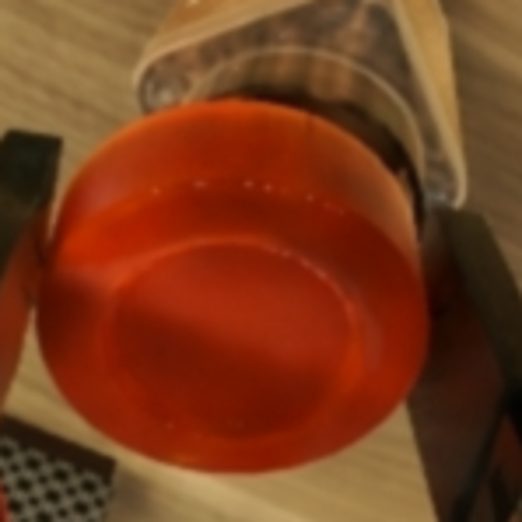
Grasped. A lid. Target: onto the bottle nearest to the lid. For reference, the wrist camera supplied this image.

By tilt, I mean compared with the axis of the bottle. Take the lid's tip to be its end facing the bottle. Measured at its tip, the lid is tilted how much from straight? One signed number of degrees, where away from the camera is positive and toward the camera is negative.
-3°

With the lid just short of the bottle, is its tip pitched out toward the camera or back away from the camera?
Out toward the camera
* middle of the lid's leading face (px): [234, 260]
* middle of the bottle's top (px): [283, 213]
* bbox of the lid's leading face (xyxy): [54, 98, 415, 391]
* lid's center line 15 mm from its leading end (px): [231, 340]
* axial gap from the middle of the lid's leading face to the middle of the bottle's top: 13 mm
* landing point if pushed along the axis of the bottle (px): [248, 210]
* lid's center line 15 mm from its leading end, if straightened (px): [214, 331]
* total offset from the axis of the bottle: 5 mm
